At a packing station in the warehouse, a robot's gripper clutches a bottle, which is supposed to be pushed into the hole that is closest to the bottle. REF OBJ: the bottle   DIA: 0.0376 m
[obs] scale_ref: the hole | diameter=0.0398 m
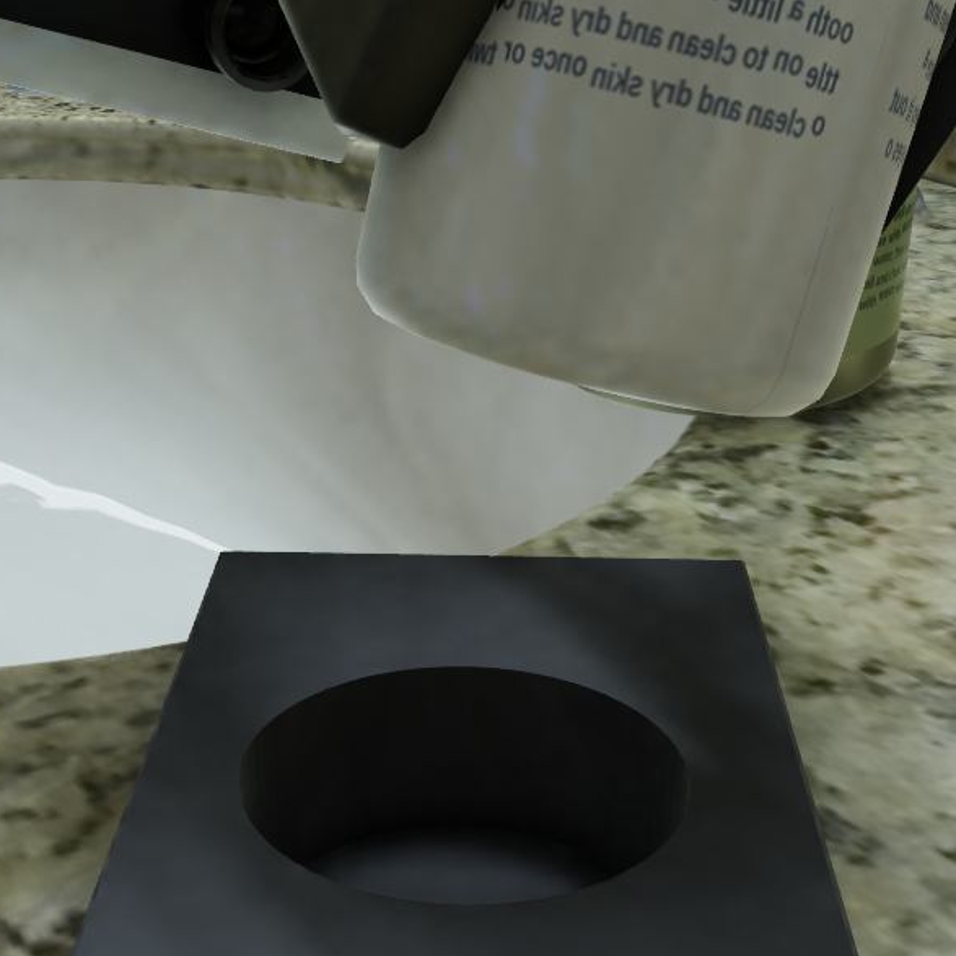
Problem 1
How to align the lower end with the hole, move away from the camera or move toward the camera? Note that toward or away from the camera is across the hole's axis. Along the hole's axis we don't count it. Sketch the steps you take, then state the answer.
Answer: Lower end at [580, 364], hole at [462, 771]
Gap along the axis ≈ 36.0 mm
Pushed straight in, it lands at [558, 759]
Its miss has a component of 15.3 px away from the camera
Scale that way ≈ 5.83 px/mm
Offset = 15.3 / 5.83 = 2.6 mm
=> Toward
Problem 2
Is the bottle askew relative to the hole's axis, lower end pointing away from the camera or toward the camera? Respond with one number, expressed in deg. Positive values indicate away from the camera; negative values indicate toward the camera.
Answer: -11
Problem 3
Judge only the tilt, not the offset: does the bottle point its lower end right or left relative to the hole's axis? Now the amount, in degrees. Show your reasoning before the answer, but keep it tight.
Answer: Lower end at [580, 364]
20 mm back along its center line: [652, 92]
If it were straight, that would be at [595, 88]
The difference has a component of 59.9 px right
At about 13.92 px/mm, that's 59.9 / 13.92 = 4.3 mm
Its tail end leans asin(4.3 / 20) = 12° that way, so its lower end points left
=> 12° left
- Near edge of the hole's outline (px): [451, 904]
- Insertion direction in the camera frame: [0.01, 0.85, 0.53]
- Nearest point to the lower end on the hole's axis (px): [470, 373]
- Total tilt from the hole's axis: 17°
